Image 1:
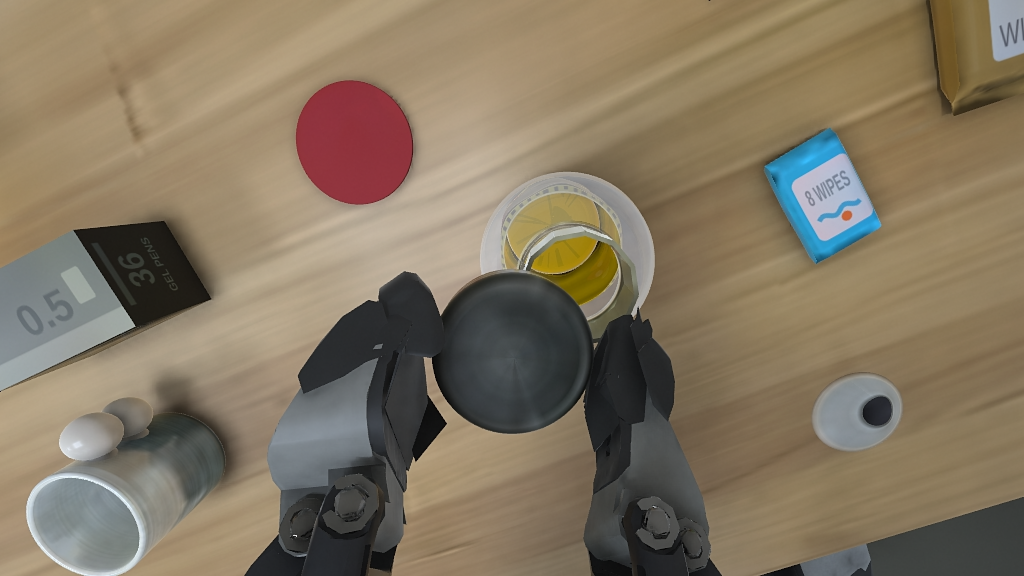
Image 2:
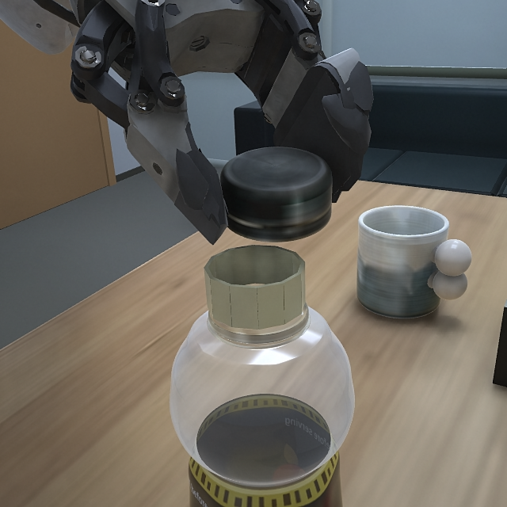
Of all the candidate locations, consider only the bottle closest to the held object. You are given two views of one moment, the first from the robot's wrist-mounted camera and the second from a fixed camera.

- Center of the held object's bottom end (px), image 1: [510, 341]
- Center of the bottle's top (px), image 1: [579, 290]
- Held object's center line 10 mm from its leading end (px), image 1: [512, 349]
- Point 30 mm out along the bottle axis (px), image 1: [591, 319]
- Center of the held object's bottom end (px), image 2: [276, 213]
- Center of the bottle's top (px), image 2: [254, 264]
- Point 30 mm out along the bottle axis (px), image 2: [251, 183]
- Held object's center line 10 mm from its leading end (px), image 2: [276, 190]
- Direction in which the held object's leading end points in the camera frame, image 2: [0.04, 0.83, 0.56]
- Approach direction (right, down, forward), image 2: [0.04, 0.91, 0.41]
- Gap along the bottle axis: 10.7 mm
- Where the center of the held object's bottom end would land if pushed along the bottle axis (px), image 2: [277, 239]
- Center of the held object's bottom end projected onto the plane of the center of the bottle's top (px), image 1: [512, 329]
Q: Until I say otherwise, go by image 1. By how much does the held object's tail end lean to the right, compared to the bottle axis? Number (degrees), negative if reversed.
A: +6
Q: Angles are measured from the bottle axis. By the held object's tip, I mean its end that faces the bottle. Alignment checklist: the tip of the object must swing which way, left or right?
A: right
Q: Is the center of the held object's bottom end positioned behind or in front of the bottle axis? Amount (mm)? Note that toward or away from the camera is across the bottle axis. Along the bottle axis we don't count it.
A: Behind, 10.6 mm
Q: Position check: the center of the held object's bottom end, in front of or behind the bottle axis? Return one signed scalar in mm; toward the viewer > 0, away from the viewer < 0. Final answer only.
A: -10.6
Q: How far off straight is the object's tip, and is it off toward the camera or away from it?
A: 8°, away from the camera
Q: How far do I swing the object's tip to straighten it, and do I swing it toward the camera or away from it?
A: 8°, toward the camera
